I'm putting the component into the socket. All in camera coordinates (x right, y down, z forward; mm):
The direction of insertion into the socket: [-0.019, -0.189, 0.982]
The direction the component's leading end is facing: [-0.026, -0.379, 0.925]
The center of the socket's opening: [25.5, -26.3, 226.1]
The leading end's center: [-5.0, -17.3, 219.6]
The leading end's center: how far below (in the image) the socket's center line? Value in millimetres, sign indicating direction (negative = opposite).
+7.6
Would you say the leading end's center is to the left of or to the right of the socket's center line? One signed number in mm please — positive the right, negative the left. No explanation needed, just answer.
-30.7
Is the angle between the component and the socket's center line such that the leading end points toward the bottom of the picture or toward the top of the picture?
up
